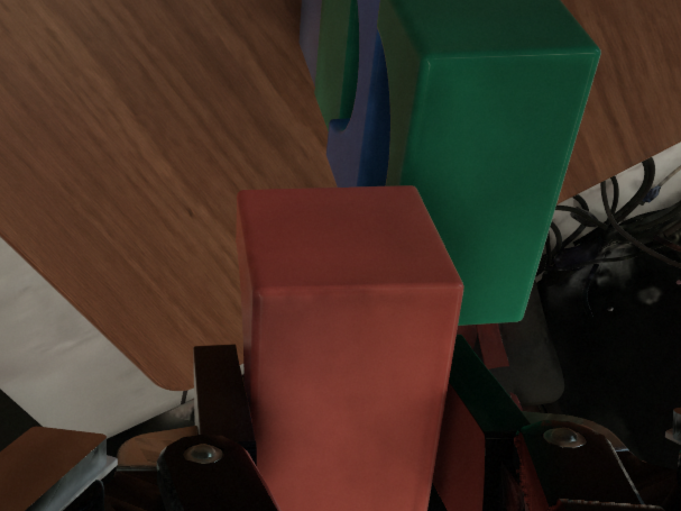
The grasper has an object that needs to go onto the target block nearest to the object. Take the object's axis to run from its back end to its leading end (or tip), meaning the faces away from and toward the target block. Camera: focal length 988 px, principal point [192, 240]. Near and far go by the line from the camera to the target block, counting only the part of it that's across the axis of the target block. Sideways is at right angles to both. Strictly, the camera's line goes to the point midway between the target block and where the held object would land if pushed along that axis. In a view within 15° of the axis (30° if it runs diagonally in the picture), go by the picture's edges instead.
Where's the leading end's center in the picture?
[316, 333]
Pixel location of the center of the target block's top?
[480, 206]
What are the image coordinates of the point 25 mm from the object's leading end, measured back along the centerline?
[339, 430]
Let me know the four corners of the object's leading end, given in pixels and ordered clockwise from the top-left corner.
[236, 187], [416, 182], [382, 455], [232, 460]
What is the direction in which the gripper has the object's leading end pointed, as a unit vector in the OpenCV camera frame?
[-0.04, -0.52, 0.85]
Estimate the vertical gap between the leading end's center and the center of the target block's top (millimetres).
9 mm
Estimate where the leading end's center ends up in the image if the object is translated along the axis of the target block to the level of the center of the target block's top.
[307, 299]
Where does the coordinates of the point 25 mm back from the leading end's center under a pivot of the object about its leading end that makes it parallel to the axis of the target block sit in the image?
[345, 445]
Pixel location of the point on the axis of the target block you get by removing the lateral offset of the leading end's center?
[496, 238]
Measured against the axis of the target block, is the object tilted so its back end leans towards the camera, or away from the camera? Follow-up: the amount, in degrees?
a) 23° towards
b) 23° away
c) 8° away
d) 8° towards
d
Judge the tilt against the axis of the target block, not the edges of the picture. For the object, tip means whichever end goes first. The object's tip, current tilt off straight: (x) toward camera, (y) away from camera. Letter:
y
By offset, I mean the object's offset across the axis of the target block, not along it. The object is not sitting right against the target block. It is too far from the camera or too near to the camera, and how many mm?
Too far from the camera, by 7 mm.
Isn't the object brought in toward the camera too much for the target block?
No
